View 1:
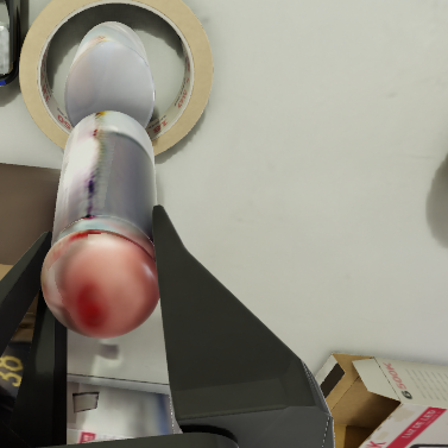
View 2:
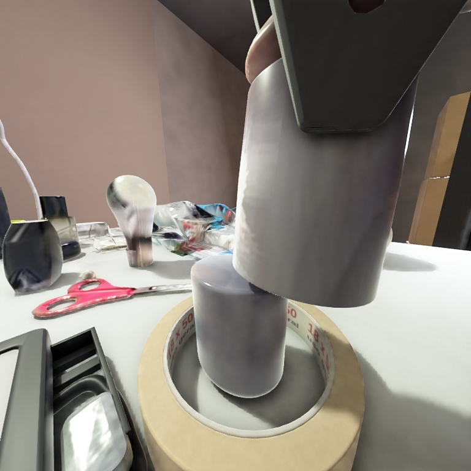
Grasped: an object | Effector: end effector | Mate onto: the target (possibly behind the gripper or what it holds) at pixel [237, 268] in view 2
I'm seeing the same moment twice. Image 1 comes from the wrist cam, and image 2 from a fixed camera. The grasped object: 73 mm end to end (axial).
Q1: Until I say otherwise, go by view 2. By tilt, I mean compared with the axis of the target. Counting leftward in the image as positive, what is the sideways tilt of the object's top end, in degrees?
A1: -3°
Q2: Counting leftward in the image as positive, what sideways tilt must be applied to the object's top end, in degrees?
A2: 3°
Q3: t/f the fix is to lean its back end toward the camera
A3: false
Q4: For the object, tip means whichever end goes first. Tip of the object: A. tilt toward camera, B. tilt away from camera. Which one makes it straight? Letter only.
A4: A
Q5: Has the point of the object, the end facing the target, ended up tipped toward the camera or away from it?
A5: Away from it
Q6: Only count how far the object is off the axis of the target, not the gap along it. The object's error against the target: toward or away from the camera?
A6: Toward
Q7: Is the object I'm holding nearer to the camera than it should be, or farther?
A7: It's nearer than it should be.
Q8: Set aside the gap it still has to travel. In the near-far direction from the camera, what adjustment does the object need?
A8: Move it farther from the camera.
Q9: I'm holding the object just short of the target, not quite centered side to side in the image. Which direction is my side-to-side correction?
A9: Leftward.
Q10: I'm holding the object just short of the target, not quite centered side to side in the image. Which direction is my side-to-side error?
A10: Rightward.
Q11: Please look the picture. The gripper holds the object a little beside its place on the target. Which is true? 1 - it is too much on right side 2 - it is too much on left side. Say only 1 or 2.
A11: 1
